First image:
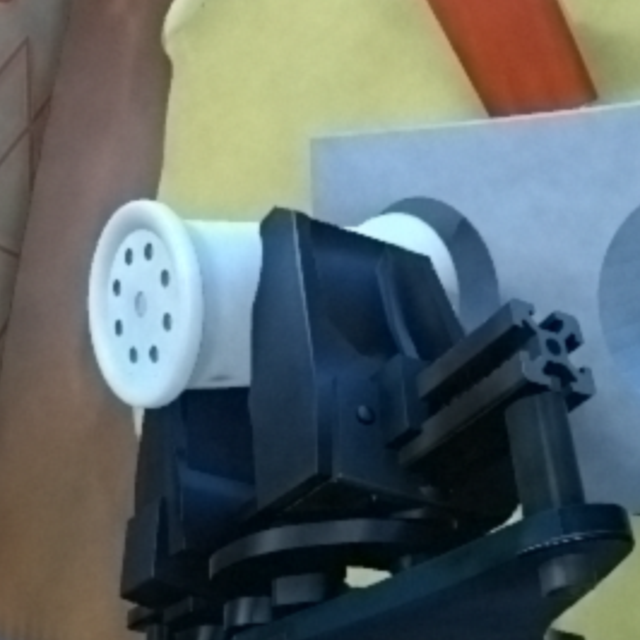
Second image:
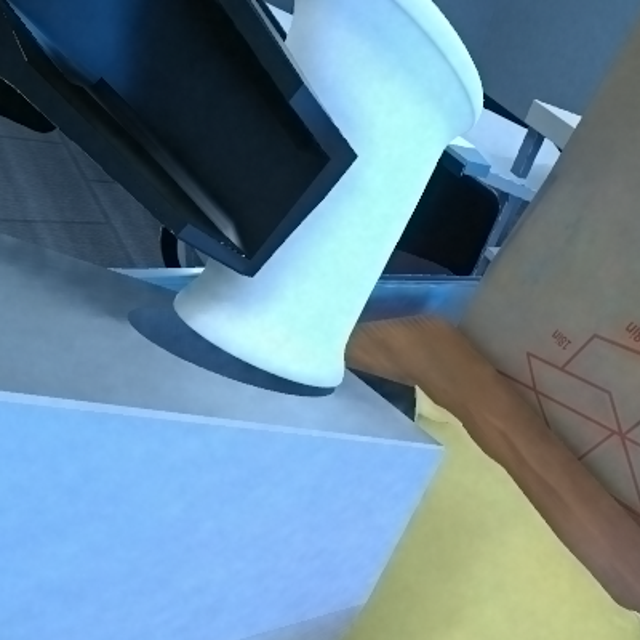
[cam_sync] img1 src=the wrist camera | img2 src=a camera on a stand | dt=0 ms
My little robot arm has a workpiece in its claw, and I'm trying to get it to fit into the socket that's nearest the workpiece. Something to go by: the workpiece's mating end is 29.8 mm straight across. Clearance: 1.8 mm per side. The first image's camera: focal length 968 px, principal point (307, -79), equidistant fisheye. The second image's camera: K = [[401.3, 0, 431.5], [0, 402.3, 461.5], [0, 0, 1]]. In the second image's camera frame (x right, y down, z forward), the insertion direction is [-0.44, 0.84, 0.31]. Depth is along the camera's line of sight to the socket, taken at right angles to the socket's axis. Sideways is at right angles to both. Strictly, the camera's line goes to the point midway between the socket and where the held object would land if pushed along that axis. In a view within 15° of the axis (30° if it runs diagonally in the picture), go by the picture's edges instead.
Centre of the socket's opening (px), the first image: (421, 293)
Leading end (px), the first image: (396, 299)
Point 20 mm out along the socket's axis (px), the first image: (332, 308)
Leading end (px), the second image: (266, 343)
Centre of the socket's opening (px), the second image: (244, 351)
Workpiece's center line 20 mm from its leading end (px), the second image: (311, 237)
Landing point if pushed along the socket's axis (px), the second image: (262, 355)
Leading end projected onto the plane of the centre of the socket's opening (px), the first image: (406, 297)
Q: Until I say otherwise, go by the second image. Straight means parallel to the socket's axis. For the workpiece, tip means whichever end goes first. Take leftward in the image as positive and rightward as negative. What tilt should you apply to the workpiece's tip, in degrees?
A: -4.5°
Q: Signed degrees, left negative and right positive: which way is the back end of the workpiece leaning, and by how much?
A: +4.5°
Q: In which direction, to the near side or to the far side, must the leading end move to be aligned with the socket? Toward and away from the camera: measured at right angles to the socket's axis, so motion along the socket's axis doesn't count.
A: Near side
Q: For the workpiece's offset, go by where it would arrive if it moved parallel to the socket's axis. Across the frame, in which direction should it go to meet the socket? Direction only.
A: left
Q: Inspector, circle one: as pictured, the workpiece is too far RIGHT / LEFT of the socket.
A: Right
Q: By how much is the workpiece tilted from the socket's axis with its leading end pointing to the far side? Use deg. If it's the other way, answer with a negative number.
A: 3.1
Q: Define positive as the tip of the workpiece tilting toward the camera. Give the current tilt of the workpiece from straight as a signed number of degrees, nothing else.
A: -3.1
